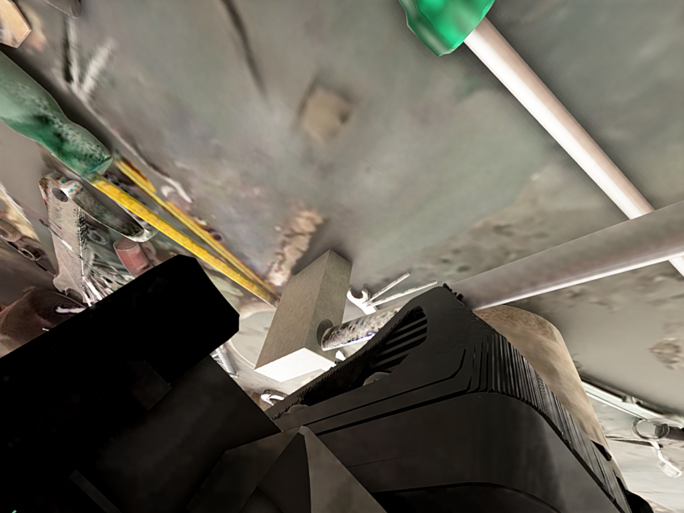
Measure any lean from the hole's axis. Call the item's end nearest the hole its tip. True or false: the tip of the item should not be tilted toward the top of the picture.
True
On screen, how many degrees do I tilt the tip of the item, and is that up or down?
3°, down
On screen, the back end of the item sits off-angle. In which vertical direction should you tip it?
Up
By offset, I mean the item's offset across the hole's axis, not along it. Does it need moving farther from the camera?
Yes.
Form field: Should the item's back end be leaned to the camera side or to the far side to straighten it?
The back end should be leaned 6° to the far side.
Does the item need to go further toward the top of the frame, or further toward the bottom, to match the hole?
Further toward the top
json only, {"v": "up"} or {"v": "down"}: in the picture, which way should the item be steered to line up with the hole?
{"v": "up"}
